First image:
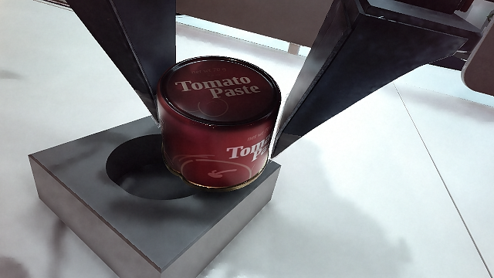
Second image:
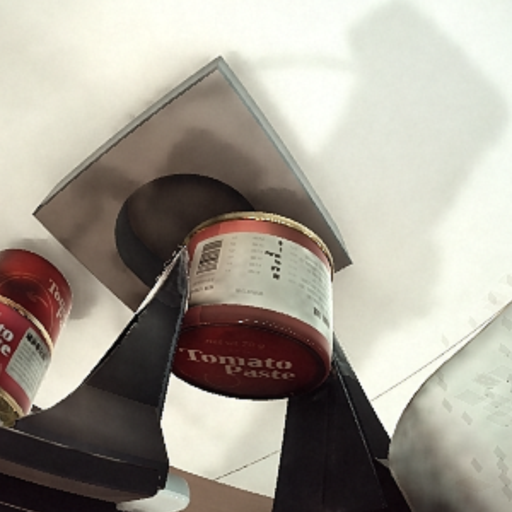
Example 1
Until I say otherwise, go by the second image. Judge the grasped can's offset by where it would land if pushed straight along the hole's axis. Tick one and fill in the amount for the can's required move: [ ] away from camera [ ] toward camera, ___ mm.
Toward camera, 3.3 mm
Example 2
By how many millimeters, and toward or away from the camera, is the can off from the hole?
3.3 mm away from the camera.
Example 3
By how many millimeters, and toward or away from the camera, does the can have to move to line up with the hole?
3.3 mm toward the camera.
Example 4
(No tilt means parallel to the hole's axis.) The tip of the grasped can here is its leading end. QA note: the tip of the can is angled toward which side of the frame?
Right
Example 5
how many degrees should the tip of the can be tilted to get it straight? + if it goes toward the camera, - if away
-13°
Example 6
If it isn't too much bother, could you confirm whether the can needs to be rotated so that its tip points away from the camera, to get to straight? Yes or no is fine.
Yes
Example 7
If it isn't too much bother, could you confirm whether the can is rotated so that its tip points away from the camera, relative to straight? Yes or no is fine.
No
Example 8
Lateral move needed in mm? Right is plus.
-24.5 mm
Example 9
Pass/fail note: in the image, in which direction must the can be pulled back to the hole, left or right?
Left
